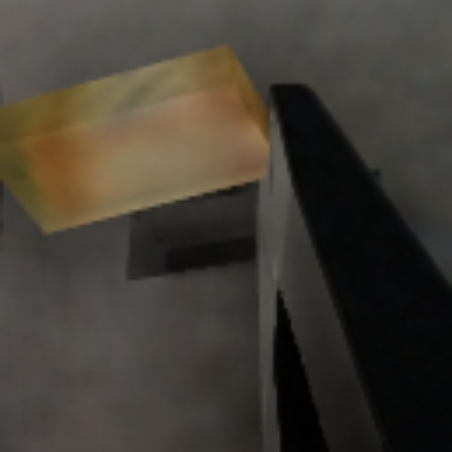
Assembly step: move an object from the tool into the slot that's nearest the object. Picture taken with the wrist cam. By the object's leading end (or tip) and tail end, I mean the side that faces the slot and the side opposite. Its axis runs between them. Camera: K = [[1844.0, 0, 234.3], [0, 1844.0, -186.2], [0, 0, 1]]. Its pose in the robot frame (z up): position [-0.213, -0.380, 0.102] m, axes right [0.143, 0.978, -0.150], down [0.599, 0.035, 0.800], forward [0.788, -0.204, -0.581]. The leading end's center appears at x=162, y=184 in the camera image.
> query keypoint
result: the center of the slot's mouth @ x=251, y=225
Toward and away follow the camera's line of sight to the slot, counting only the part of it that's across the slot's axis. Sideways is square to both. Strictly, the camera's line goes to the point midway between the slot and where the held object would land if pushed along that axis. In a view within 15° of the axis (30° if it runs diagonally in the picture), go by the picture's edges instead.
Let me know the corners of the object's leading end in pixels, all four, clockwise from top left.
x=45, y=195, x=281, y=134, x=285, y=172, x=45, y=233
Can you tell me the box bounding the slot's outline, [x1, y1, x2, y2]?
[126, 168, 382, 281]
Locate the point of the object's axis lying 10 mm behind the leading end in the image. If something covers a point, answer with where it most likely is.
x=113, y=113
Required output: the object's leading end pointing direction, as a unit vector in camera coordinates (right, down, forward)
[0.33, 0.64, 0.69]
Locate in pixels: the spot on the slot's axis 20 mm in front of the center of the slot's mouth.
x=147, y=106
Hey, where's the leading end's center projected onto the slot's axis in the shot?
x=191, y=157
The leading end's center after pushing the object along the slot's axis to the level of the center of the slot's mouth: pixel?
x=225, y=251
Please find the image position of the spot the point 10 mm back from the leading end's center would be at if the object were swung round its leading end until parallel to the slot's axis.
x=105, y=121
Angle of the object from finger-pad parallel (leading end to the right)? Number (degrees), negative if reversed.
23
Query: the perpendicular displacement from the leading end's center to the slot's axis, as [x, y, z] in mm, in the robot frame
[-0.5, 1.9, -2.2]
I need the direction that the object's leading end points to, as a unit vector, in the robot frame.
[0.98, 0.20, 0.06]
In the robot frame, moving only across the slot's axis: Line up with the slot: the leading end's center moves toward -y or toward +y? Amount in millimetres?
+y, 2 mm
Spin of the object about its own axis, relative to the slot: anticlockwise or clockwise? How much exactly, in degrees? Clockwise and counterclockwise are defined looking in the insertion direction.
anticlockwise, 7°
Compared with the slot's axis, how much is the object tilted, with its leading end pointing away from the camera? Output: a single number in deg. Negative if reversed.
0
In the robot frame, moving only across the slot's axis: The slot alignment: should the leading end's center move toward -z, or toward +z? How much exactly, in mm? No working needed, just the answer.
-z, 2 mm
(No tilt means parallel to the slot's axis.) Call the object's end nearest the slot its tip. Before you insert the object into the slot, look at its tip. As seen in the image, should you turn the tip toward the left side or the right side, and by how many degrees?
The right side, 5 degrees
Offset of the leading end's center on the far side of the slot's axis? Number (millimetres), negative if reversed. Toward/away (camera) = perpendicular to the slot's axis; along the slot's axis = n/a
0
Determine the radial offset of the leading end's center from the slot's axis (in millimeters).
3 mm
